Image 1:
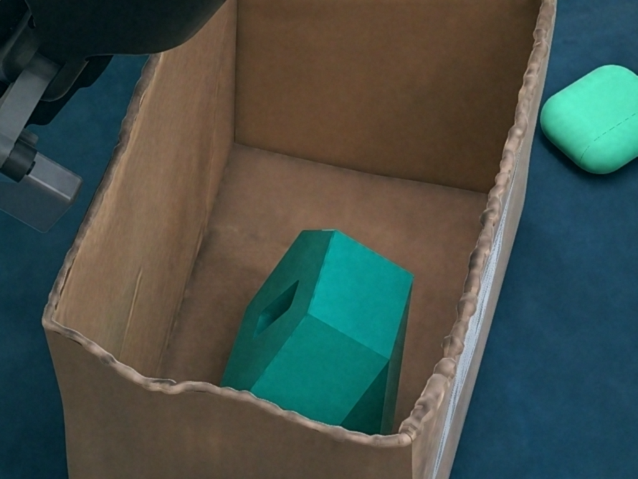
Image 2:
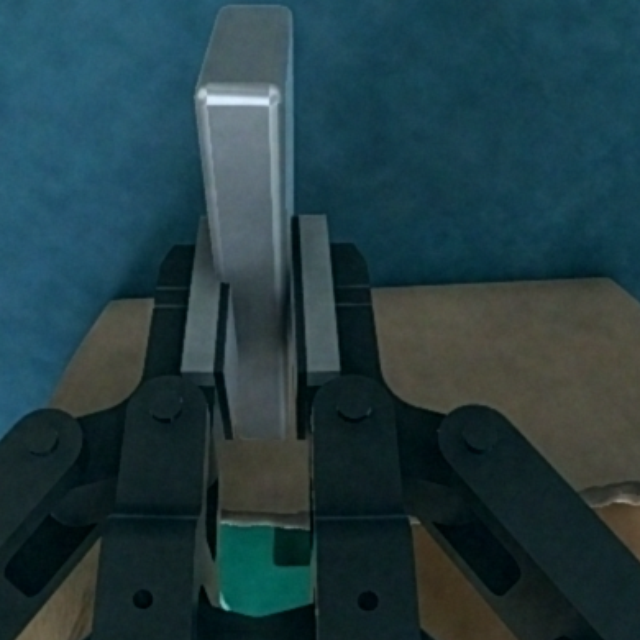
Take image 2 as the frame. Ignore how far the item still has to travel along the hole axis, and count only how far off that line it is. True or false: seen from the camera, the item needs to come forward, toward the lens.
True

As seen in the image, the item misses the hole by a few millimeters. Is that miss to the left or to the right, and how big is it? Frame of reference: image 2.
To the left, 5 mm

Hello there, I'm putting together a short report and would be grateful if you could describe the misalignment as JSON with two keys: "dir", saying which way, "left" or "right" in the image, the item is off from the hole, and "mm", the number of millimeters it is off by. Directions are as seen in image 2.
{"dir": "left", "mm": 5}

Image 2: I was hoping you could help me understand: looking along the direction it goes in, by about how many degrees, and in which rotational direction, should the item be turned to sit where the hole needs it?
3.4° counterclockwise

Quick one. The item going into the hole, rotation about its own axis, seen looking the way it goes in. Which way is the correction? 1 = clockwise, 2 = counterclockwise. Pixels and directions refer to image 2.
2

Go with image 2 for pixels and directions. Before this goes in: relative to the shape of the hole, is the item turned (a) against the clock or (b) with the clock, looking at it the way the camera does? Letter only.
b
